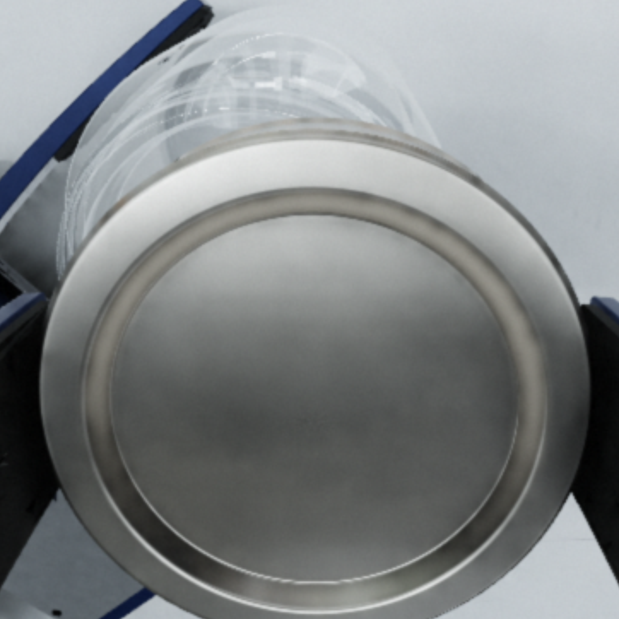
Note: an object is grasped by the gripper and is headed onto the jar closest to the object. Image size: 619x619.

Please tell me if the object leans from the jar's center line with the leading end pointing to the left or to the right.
right
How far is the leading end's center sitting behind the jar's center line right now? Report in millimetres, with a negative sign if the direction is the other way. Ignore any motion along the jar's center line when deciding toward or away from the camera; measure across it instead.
6
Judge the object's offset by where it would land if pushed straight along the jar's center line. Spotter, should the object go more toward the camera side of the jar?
Yes
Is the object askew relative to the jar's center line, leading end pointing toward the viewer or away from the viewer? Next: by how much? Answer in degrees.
away, 14°
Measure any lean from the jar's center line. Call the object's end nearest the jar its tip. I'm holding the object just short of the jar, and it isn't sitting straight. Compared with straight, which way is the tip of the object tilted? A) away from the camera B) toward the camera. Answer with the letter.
A
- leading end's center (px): (316, 372)
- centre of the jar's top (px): (237, 291)
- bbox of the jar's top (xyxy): [56, 100, 436, 437]
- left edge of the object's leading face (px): (78, 335)
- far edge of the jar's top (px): (223, 435)
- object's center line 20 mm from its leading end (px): (312, 434)
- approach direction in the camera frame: [0.02, -0.67, 0.74]
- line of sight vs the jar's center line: 30°
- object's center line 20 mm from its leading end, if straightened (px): (310, 467)
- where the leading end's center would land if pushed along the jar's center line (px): (318, 334)
